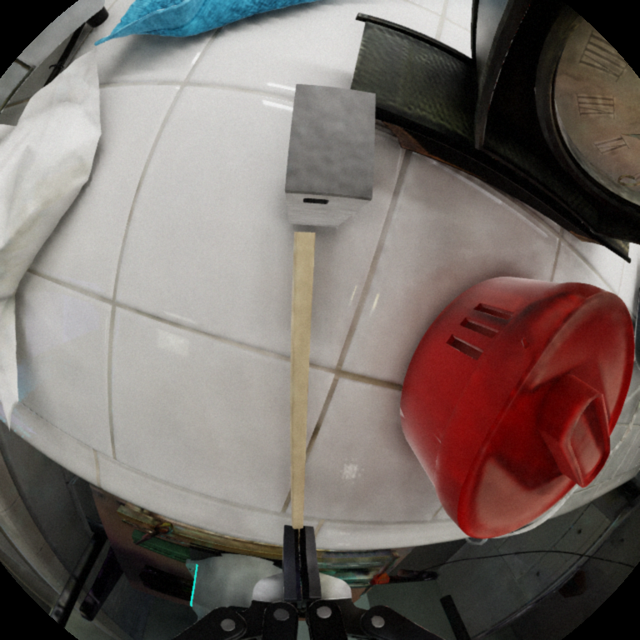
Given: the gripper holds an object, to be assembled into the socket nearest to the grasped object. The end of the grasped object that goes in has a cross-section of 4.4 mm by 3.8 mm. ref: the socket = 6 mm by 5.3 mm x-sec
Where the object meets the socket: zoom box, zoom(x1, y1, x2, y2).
zoom(200, 180, 410, 390)
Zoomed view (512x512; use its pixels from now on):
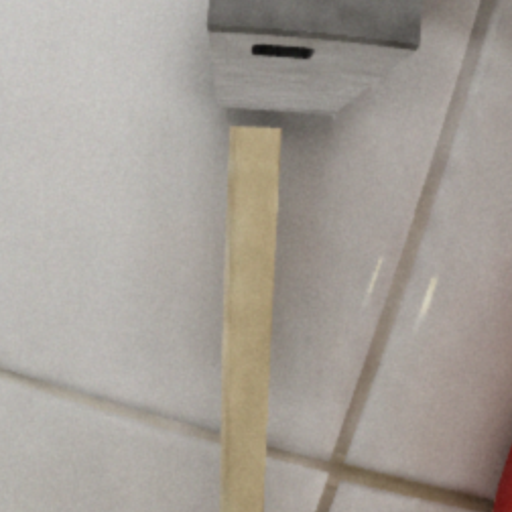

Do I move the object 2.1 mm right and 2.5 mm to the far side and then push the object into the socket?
Not yet. Tilt the object's back end 6.9° to the near side, pivoting on its leading end. Turn it 10.2° counterclockwise, as seen from its back end. Then make that move, and push it straight in.

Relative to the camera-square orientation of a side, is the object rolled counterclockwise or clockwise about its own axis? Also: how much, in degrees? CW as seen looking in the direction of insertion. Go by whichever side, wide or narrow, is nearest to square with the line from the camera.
Clockwise, 11.9°
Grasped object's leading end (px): [255, 127]
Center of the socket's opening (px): [282, 51]
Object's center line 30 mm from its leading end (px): [243, 421]
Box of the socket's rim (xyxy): [251, 43, 316, 59]
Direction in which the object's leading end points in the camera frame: [0.06, -0.94, -0.33]
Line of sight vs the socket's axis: 77.6°
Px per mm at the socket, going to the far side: 2.2
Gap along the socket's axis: 8.0 mm
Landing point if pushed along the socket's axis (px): [261, 44]
